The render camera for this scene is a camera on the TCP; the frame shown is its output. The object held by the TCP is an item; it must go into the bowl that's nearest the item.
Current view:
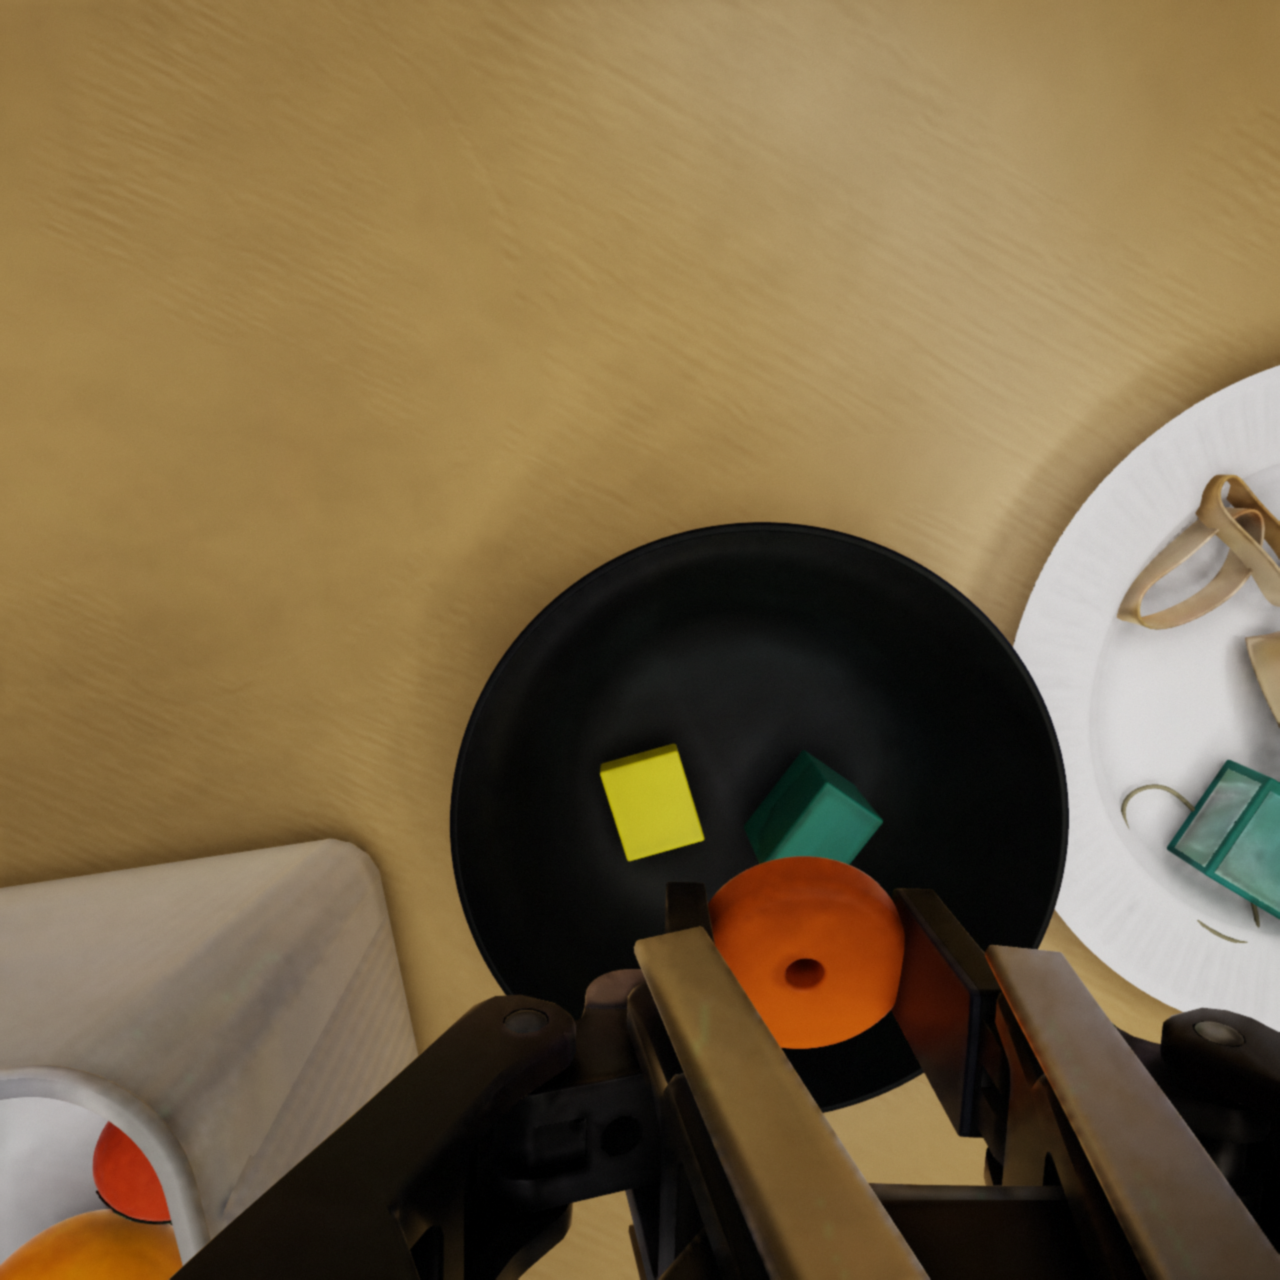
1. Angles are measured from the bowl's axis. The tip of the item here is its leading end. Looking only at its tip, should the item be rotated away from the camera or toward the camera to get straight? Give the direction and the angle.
Away from the camera, 16°
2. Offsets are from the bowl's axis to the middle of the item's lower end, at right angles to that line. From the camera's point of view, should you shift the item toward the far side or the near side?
The far side
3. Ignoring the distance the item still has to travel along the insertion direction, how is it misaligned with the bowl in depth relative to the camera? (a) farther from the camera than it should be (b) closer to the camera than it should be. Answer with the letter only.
b
